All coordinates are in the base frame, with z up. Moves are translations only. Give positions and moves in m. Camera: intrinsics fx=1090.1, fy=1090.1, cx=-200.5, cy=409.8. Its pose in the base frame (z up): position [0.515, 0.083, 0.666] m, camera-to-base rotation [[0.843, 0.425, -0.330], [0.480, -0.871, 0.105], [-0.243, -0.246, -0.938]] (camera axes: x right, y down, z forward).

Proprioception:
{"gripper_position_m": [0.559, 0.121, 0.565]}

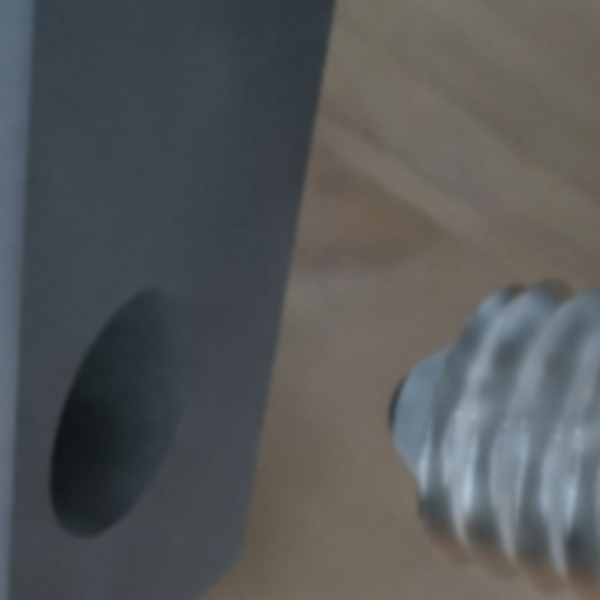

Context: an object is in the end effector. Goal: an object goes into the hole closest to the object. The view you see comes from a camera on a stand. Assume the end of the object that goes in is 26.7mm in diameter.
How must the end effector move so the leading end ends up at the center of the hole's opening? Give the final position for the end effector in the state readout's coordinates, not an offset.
[0.536, 0.111, 0.558]
